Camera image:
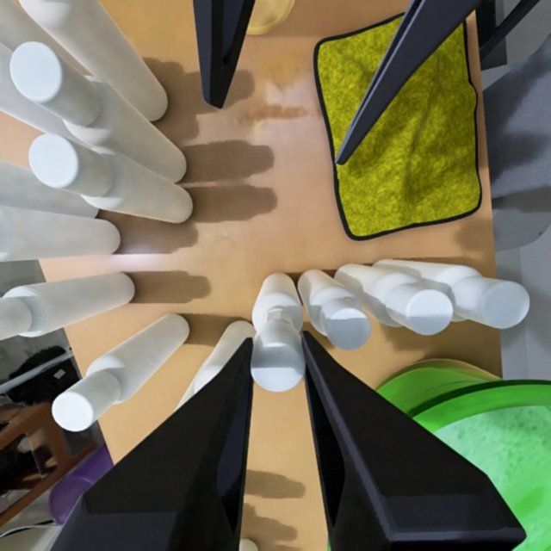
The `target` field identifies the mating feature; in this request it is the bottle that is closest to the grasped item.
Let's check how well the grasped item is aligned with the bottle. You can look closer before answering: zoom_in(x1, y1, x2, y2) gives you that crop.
zoom_in(220, 290, 320, 390)
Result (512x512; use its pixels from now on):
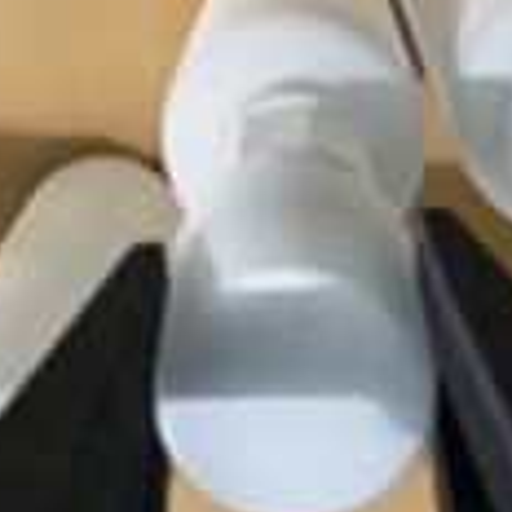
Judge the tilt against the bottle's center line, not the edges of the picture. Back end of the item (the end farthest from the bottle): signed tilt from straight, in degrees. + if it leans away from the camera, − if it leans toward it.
4.6°
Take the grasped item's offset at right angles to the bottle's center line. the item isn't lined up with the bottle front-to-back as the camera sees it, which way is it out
back, away from the camera
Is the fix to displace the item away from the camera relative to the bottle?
No
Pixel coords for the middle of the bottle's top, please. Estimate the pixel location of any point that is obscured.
(293, 228)
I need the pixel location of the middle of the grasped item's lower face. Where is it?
(293, 267)
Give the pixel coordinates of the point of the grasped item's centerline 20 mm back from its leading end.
(294, 384)
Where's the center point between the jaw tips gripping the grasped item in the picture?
(292, 272)
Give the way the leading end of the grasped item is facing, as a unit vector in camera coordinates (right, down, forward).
[0.00, -0.23, 0.97]
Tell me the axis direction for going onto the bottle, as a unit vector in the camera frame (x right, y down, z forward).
[0.02, -0.15, 0.99]
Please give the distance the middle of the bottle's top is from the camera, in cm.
13.1 cm
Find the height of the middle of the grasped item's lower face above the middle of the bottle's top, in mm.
7 mm
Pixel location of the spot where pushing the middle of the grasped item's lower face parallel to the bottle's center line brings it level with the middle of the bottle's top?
(293, 241)
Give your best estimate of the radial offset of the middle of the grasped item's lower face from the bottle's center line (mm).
2 mm
